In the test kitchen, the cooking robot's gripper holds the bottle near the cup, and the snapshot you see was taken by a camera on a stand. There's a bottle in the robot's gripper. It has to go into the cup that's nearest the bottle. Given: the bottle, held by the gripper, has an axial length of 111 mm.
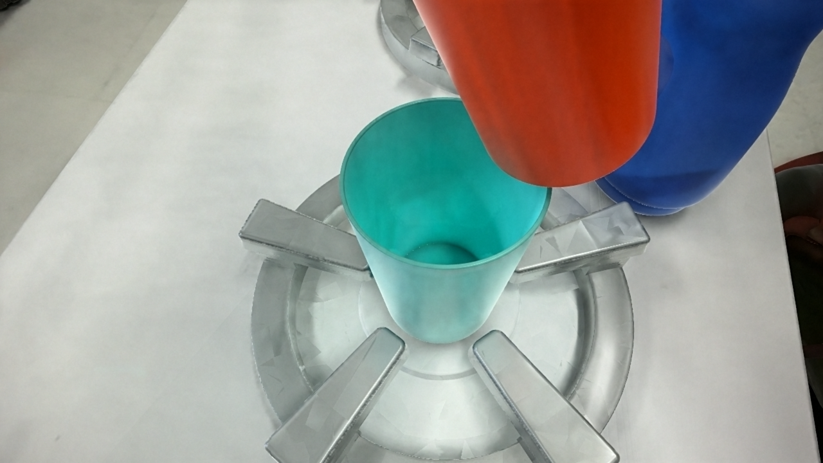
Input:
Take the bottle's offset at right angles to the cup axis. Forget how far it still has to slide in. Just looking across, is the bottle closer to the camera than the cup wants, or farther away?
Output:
farther away

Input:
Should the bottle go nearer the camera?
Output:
Yes

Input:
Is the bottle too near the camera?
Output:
No

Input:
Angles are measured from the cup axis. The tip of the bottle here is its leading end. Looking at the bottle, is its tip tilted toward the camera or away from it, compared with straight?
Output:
away

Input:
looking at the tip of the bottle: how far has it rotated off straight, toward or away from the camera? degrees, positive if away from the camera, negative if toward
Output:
+10°

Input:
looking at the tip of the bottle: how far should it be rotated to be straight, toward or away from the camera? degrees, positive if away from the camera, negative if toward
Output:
-10°

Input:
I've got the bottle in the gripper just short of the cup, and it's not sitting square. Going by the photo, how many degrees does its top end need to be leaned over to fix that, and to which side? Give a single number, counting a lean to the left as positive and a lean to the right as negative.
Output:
-19°

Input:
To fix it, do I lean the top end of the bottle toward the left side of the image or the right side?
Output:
Right side

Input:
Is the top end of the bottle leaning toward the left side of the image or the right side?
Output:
Left side

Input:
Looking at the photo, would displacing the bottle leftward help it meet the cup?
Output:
Yes

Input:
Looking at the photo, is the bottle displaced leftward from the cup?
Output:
No

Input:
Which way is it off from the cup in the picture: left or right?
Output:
Right
